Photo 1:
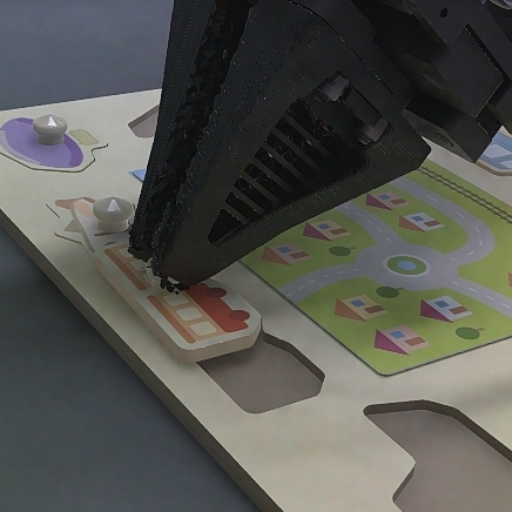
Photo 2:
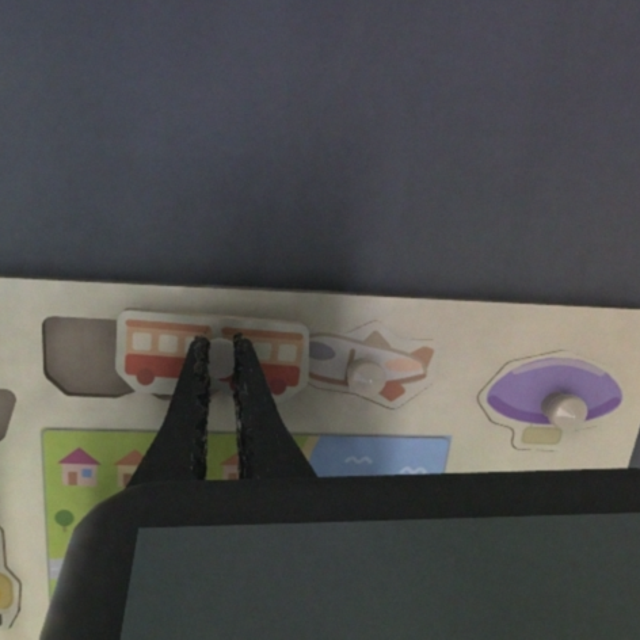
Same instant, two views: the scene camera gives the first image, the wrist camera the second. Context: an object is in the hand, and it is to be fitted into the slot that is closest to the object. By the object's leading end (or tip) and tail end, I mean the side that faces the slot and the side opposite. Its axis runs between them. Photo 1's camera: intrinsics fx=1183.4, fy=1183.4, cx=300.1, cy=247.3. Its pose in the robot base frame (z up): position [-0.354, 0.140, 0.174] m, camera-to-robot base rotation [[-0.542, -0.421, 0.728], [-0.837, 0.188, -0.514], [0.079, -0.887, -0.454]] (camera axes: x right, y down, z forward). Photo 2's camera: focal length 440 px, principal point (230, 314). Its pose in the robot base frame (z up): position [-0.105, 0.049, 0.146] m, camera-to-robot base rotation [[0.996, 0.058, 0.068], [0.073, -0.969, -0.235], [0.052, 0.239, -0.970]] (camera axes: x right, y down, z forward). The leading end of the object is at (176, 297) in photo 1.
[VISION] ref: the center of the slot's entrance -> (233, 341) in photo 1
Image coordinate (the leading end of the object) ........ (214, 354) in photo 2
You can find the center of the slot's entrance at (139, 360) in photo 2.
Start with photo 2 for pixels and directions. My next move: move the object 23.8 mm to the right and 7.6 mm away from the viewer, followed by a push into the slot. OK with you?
Not yet. That move goes the wrong way. Shift the object 23.8 mm to the left and 7.6 mm away from the viewer. Then slide it straight in.
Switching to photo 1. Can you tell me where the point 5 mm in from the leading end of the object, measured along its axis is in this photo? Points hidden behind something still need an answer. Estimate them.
(177, 282)
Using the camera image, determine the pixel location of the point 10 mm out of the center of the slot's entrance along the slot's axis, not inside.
(235, 309)
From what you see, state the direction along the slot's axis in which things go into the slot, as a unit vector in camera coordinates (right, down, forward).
[-0.08, 0.89, 0.45]
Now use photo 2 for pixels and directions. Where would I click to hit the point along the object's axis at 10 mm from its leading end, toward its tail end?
(215, 364)
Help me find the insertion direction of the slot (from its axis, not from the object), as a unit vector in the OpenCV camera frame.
[-0.05, -0.24, 0.97]
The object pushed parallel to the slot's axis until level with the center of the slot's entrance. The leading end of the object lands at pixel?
(214, 352)
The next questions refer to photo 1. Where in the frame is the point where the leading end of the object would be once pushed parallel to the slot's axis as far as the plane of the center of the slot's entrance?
(176, 303)
